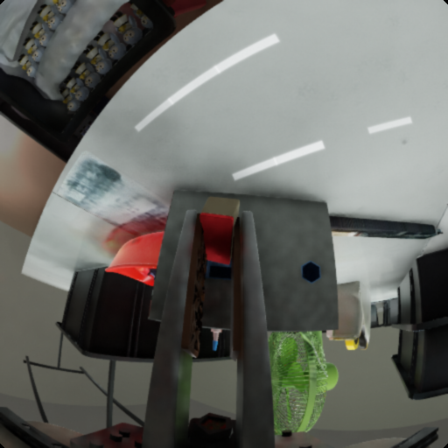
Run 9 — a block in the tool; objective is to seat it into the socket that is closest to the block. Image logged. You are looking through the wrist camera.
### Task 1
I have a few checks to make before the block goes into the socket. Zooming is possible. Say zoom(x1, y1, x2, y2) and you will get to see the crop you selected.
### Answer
zoom(170, 170, 310, 310)
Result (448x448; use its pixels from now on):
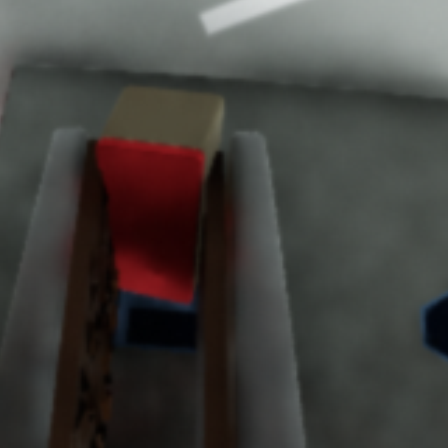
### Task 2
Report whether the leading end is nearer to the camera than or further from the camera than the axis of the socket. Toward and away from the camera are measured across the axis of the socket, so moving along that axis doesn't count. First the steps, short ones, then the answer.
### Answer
Leading end at (162,271), socket at (162,310)
Gap along the axis ≈ 9.1 mm
Pushed straight in, it lands at (163,290)
Its miss has a component of 20.3 px further from the camera
Scale that way ≈ 6.05 px/mm
Offset = 20.3 / 6.05 = 3.4 mm
Final answer: further
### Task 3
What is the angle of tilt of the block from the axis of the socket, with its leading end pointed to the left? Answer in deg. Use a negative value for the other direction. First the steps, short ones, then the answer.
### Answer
Leading end at (162,271)
30 mm back along its center line: (157,138)
If it were straight, that would be at (159,177)
The difference has a component of 0.9 px to the left
At about 9.21 px/mm, that's 0.9 / 9.21 = 0.1 mm
Its back end leans asin(0.1 / 30) = 0° that way
Final answer: 0
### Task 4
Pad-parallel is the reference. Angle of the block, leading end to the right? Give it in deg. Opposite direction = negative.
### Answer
1
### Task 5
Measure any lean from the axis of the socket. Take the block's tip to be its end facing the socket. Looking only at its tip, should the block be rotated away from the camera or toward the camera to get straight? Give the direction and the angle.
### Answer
Away from the camera, 10°
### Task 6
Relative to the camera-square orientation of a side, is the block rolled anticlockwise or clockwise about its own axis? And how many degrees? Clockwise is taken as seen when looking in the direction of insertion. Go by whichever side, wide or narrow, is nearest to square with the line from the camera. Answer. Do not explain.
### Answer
clockwise, 19°
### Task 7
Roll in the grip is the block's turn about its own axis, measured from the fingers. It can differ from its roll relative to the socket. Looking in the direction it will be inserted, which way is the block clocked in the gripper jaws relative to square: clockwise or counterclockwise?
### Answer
Clockwise
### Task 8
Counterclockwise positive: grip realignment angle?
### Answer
+15°
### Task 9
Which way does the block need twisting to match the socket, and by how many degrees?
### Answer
Counterclockwise, 12°
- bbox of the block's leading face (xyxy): [116, 236, 207, 308]
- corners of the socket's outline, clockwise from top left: (123,272), (208,279), (203,349), (115,342)
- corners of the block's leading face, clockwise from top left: (136,236), (207,254), (190,308), (116,288)
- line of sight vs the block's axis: 29°
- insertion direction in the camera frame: [0.00, 0.46, 0.89]
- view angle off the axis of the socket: 16°
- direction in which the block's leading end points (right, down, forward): [0.01, 0.61, 0.80]
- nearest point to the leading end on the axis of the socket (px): (161,293)
